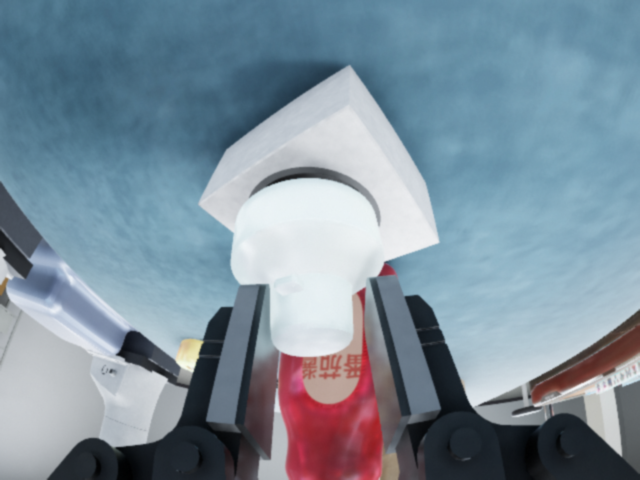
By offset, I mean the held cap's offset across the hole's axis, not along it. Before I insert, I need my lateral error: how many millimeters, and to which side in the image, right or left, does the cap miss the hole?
2 mm, left

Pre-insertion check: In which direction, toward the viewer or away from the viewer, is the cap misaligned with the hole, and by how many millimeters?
Toward the viewer, 12 mm

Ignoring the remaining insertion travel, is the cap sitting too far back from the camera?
No.

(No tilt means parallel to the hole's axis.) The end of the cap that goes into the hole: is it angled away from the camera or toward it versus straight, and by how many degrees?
Toward the camera, 2°

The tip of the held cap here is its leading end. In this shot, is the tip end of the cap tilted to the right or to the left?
It's tilted to the left.
